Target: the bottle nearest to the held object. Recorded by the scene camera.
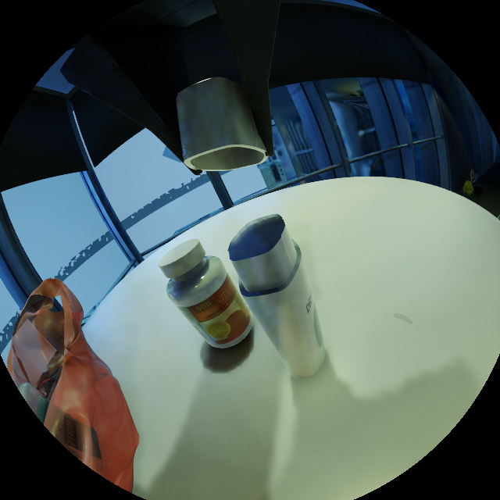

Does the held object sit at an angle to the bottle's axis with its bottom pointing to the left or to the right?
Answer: left
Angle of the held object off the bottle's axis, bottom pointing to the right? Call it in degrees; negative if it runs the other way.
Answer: -12
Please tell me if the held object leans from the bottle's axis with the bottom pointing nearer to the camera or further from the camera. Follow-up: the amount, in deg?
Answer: nearer, 10°
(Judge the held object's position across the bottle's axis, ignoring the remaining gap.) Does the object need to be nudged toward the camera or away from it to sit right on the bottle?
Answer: Toward it
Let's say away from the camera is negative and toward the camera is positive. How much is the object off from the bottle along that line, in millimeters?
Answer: -3 mm
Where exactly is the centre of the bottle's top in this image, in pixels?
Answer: x=257, y=232
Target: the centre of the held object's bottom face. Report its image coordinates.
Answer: x=231, y=161
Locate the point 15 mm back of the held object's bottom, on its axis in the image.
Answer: x=224, y=128
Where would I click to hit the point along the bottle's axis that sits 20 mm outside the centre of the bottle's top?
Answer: x=238, y=190
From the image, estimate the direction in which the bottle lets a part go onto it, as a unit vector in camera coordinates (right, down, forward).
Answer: [0.38, 0.83, 0.42]
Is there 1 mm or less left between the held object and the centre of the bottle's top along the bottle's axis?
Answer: no
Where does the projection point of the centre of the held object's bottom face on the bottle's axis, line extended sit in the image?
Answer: x=226, y=162
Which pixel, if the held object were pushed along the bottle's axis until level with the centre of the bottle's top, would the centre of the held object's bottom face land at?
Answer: x=260, y=229
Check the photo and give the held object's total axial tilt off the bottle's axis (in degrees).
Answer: 16°
